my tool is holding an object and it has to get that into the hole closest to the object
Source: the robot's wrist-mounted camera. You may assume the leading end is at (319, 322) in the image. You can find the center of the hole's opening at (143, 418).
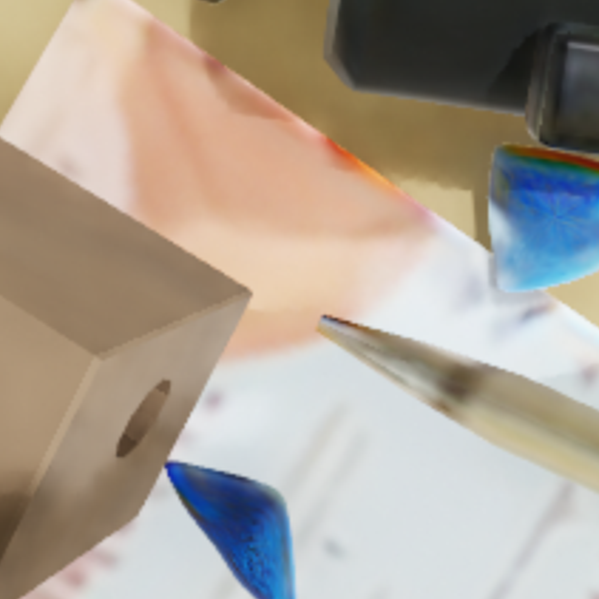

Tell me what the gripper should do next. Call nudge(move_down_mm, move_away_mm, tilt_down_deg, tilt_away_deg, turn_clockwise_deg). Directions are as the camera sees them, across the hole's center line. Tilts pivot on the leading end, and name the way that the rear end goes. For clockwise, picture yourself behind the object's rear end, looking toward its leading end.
nudge(17.7, -12.4, 7, -12, 0)
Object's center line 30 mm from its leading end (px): (568, 438)
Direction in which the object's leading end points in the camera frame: [-0.90, -0.43, -0.02]
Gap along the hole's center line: 7.6 mm
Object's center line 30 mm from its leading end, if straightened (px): (560, 468)
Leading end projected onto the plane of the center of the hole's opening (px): (260, 286)
